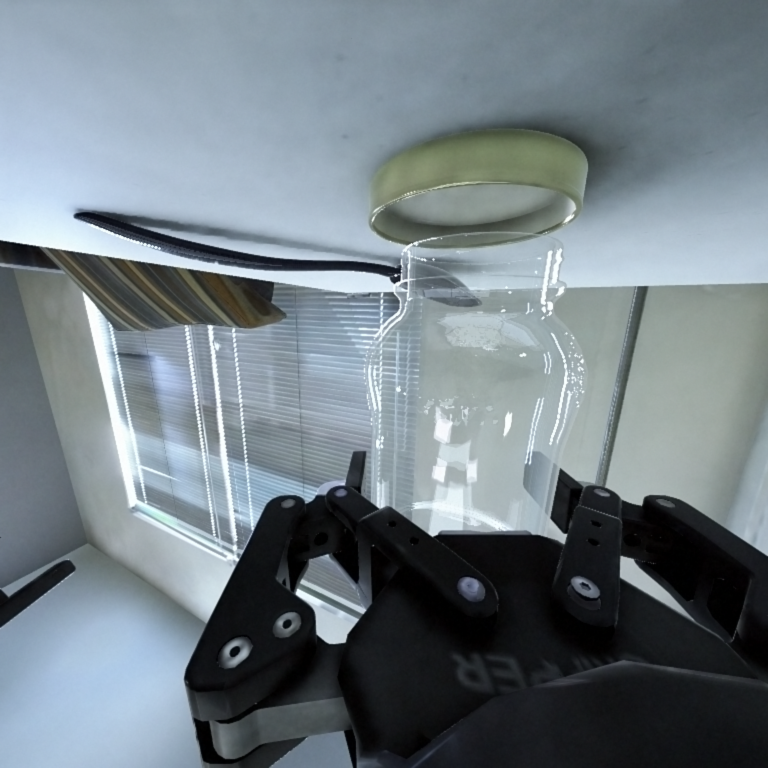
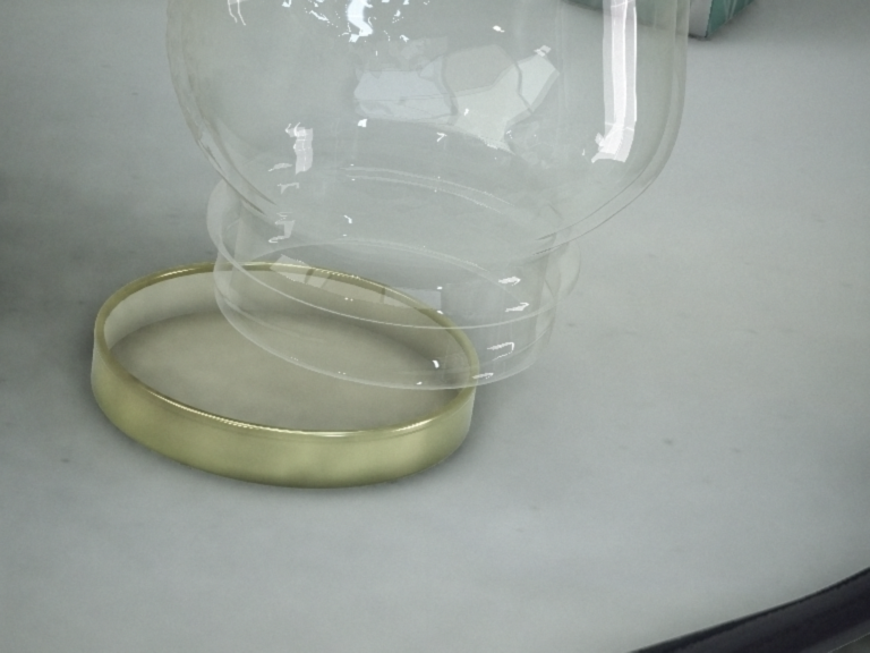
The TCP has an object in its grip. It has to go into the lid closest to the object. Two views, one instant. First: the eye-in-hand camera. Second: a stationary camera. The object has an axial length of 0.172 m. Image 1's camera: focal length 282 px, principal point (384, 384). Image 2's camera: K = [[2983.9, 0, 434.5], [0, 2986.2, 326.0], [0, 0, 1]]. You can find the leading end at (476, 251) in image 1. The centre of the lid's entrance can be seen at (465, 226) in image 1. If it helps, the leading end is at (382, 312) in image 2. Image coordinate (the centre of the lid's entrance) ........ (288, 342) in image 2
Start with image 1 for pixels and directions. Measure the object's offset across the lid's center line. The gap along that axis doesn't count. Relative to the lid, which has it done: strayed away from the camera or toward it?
away
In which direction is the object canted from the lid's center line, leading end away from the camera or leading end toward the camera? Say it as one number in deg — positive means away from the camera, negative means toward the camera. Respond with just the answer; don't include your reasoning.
-1
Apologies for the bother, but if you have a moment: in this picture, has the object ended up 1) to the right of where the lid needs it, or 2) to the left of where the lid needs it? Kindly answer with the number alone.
1
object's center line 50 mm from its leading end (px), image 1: (465, 375)
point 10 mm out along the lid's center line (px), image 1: (462, 258)
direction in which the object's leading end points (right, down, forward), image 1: [0.02, -0.97, -0.25]
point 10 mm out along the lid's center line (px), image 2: (295, 289)
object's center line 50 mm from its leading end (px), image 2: (425, 41)
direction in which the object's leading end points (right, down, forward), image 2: [-0.15, 0.89, 0.43]
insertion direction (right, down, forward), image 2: [-0.14, 0.90, 0.42]
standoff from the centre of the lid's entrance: 4.6 mm
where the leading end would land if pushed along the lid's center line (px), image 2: (378, 336)
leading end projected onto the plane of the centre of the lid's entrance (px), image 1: (478, 238)
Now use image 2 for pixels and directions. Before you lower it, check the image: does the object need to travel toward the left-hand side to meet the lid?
Yes
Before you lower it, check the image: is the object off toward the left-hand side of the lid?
No
